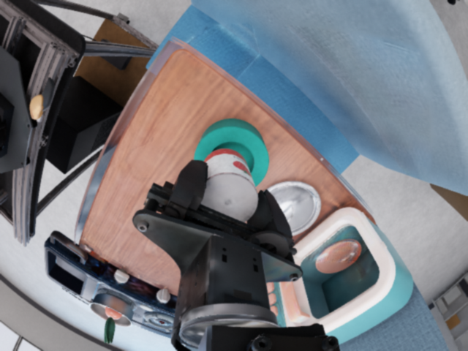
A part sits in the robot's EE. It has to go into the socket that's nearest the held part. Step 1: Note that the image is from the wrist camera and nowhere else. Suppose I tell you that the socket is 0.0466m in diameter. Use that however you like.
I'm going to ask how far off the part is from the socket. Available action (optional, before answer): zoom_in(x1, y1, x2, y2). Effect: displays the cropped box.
zoom_in(190, 110, 300, 220)
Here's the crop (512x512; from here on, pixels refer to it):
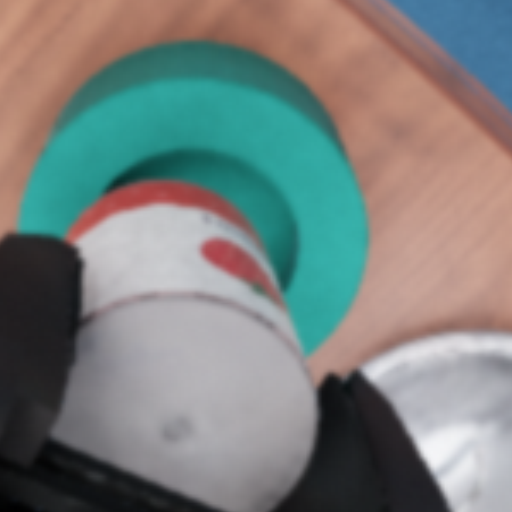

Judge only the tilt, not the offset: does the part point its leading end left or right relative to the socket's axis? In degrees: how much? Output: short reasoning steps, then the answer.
Leading end at [161, 280]
50 mm back along its center line: [170, 398]
If it were straight, that would be at [150, 418]
The difference has a component of 19.7 px right
At about 6.26 px/mm, that's 19.7 / 6.26 = 3.1 mm
Its tail end leans asin(3.1 / 50) = 4° that way, so its leading end points left
Answer: left, 4 deg

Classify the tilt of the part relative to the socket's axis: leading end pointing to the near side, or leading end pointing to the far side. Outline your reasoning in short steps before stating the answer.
Leading end at [161, 280]
50 mm back along its center line: [170, 398]
If it were straight, that would be at [150, 418]
The difference has a component of 19.9 px to the near side
At about 5.15 px/mm, that's 19.9 / 5.15 = 3.9 mm
Its tail end leans asin(3.9 / 50) = 4° that way, so its leading end points to the far side
Answer: far side

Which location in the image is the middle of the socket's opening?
[192, 248]

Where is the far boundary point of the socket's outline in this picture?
[187, 340]

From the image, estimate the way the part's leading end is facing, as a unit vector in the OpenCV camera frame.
[-0.07, -0.40, 0.91]

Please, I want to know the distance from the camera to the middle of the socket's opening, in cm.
22.2 cm

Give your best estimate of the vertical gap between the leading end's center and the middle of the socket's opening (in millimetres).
16.8 mm

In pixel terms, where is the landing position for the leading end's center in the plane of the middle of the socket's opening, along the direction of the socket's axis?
[164, 245]
